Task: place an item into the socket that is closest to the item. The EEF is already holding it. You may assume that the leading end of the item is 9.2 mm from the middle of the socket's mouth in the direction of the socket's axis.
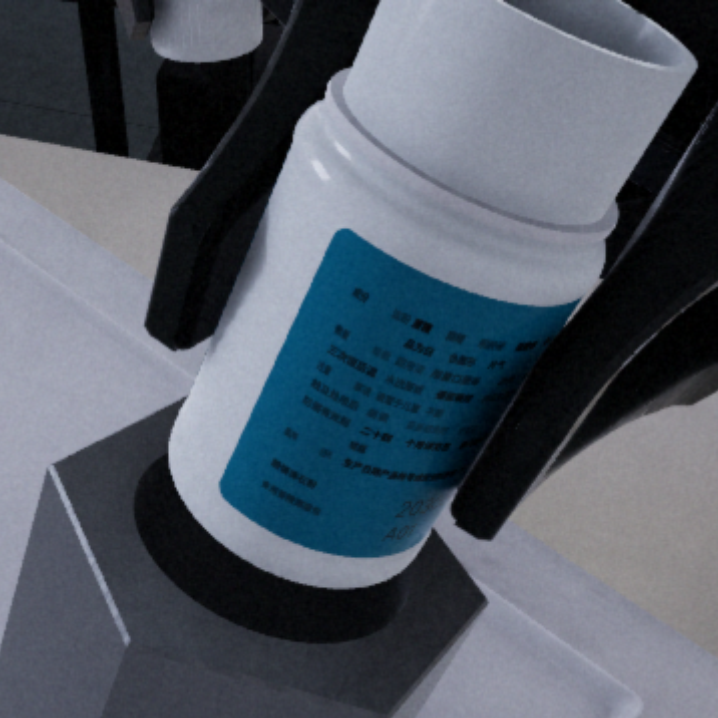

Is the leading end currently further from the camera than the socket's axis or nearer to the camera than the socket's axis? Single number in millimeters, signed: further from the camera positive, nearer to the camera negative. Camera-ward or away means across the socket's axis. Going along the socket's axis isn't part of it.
-2.5
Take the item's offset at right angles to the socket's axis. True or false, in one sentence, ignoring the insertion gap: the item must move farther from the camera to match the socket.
True, it must move farther from the camera.
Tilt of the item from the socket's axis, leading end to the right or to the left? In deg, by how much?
3 deg left
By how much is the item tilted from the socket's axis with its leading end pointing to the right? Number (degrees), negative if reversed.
-3
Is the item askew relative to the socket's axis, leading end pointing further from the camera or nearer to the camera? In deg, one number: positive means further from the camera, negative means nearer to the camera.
2
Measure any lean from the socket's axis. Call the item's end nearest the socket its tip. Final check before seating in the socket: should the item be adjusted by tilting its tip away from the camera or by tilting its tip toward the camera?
It should be adjusted by tilting its tip 2° toward the camera.
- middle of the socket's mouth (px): (275, 532)
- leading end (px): (292, 493)
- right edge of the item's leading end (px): (412, 552)
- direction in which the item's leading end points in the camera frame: [-0.34, 0.72, 0.61]
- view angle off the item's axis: 53 deg
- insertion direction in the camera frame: [-0.30, 0.75, 0.58]
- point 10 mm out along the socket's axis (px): (298, 480)
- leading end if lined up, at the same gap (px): (296, 484)
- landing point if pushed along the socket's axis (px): (270, 542)
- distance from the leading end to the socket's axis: 2.5 mm
